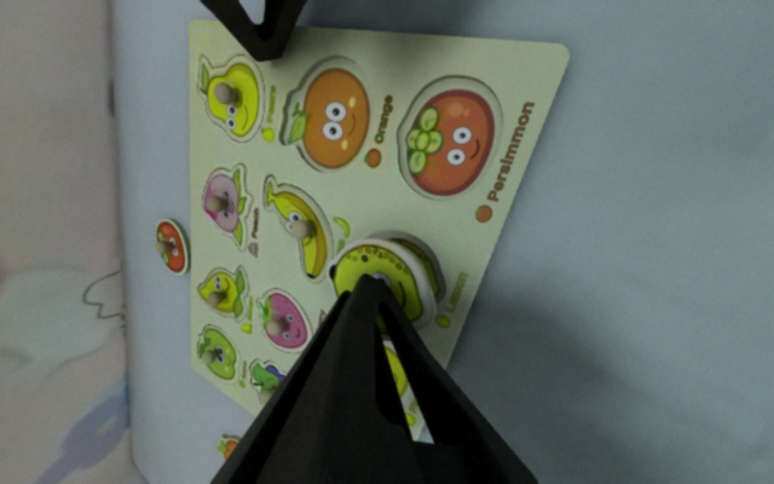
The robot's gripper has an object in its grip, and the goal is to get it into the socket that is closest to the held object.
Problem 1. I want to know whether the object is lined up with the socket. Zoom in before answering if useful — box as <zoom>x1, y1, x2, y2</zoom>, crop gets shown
<zoom>280, 180, 480, 380</zoom>
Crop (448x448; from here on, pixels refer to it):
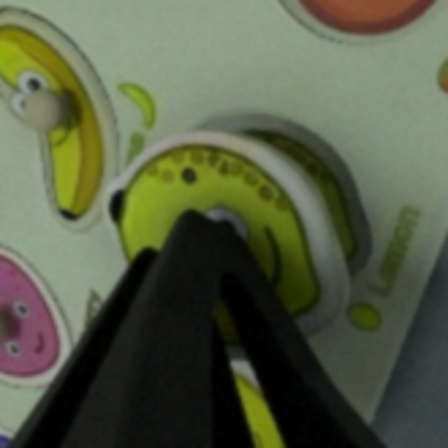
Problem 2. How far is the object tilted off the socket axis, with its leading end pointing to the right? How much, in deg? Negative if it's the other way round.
2
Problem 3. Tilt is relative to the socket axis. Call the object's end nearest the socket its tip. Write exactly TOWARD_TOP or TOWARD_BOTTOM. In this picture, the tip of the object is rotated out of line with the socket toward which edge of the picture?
TOWARD_BOTTOM
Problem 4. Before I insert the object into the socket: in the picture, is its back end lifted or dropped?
Lifted
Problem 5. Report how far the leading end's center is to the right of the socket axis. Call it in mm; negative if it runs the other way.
-0.2
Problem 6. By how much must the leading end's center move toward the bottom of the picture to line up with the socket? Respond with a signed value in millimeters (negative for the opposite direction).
0.0
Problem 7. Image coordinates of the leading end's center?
(221, 242)
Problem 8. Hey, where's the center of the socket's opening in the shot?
(257, 211)
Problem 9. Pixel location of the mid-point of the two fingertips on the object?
(189, 242)
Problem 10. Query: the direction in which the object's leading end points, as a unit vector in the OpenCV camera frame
[0.42, -0.14, 0.90]
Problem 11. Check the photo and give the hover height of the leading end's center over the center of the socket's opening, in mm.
21.6
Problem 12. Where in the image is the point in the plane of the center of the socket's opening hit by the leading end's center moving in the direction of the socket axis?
(256, 211)
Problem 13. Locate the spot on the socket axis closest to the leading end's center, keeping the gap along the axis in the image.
(222, 242)
